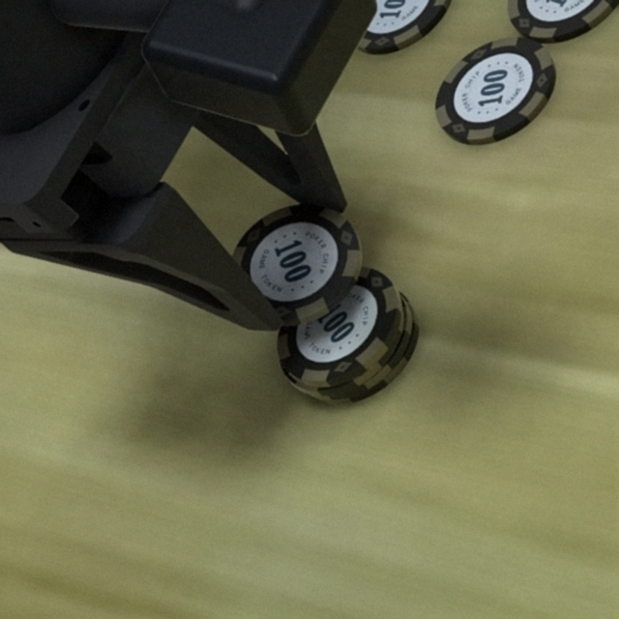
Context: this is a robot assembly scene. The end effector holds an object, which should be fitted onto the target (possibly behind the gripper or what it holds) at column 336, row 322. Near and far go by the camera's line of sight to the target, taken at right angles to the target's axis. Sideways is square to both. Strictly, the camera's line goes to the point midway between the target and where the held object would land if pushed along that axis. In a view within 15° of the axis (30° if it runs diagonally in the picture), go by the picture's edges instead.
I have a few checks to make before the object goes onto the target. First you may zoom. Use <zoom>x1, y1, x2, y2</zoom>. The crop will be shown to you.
<zoom>160, 140, 460, 440</zoom>
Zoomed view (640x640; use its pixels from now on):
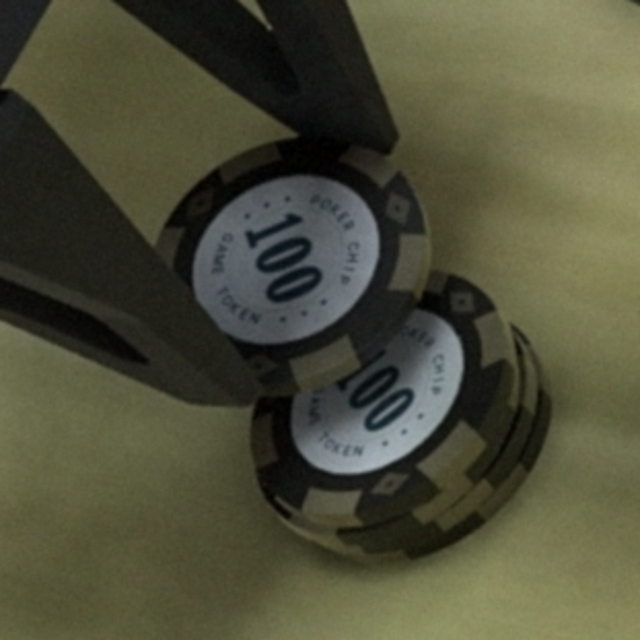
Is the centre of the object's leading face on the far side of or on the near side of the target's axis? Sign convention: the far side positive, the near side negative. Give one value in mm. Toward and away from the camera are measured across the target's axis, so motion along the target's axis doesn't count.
16.7
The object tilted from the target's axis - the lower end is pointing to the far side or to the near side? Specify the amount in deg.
far side, 12°
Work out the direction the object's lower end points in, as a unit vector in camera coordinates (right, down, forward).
[0.30, 0.50, 0.81]
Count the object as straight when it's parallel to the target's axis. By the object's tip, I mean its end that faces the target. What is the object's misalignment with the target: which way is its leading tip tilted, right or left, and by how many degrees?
Left, 7 degrees
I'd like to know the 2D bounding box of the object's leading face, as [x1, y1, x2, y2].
[155, 148, 431, 396]
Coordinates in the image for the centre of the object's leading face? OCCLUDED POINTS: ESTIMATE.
[292, 270]
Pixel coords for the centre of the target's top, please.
[375, 390]
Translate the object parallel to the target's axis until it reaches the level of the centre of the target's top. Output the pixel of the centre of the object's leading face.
[333, 317]
